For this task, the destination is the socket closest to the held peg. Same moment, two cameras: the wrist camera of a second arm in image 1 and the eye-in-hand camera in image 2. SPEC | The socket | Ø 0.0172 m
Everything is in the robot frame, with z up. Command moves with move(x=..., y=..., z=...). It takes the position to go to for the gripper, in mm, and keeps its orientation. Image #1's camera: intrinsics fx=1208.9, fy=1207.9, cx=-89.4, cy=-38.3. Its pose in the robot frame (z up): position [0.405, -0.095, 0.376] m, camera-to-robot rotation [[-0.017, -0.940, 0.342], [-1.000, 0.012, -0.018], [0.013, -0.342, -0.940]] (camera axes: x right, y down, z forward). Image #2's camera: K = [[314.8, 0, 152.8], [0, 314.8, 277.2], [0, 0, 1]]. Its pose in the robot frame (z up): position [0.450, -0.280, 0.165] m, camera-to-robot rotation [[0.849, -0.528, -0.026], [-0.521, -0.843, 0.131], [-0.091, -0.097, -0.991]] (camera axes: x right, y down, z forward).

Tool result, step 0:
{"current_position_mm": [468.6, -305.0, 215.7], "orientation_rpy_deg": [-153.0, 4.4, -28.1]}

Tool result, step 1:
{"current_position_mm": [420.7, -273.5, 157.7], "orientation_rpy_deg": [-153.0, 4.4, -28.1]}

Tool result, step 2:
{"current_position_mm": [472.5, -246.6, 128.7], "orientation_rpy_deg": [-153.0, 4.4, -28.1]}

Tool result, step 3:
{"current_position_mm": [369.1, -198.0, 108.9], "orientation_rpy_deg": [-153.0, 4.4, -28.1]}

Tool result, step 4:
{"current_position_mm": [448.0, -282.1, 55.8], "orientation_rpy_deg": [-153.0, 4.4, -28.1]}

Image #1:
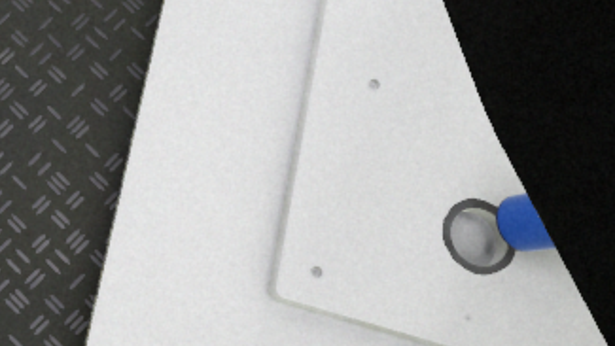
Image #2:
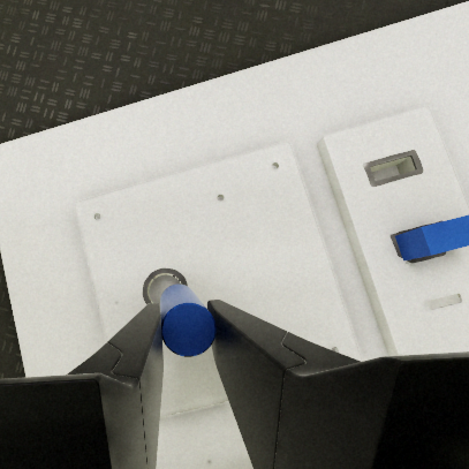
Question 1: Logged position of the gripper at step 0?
[468.6, -305.0, 215.7]
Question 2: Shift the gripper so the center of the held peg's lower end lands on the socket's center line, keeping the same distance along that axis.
move(x=445.5, y=-274.2, z=55.8)
